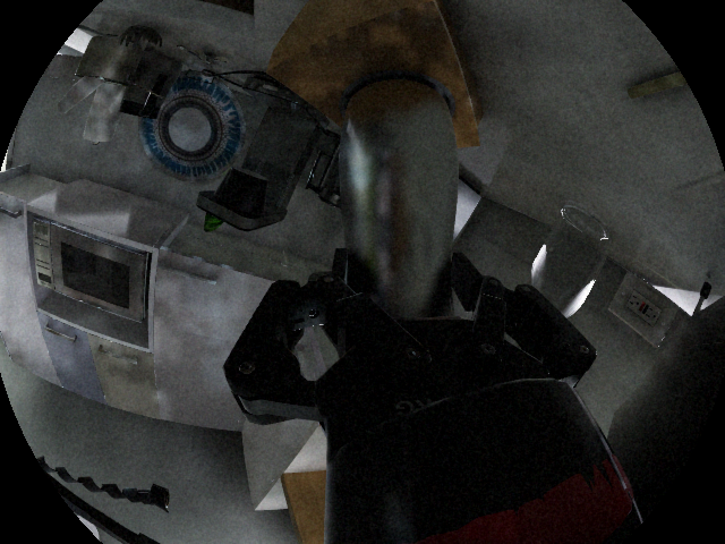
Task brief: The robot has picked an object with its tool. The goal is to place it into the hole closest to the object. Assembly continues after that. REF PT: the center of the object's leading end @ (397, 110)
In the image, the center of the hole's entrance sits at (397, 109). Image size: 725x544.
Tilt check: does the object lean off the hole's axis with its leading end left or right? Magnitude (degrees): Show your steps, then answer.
Leading end at (397, 110)
50 mm back along its center line: (398, 164)
If it were straight, that would be at (398, 164)
The difference has a component of 0.1 px right
At about 1.39 px/mm, that's 0.1 / 1.39 = 0.1 mm
Its tail end leans asin(0.1 / 50) = 0° that way
=> 0°
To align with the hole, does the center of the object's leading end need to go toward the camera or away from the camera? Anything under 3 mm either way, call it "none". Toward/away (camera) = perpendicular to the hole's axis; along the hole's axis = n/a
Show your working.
Leading end at (397, 110), hole at (397, 109)
Gap along the axis ≈ 5.7 mm
Pushed straight in, it lands at (397, 104)
Its miss has a component of 4.7 px toward the camera
Scale that way ≈ 0.71 px/mm
Offset = 4.7 / 0.71 = 6.6 mm
=> away
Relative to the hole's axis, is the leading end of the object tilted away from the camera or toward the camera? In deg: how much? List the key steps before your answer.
Leading end at (397, 110)
50 mm back along its center line: (398, 164)
If it were straight, that would be at (398, 164)
The difference has a component of 0.1 px away from the camera
At about 0.58 px/mm, that's 0.1 / 0.58 = 0.2 mm
Its tail end leans asin(0.2 / 50) = 0° that way
=> 0°
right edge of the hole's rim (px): (449, 111)
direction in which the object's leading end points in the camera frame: [0.03, -1.00, 0.02]
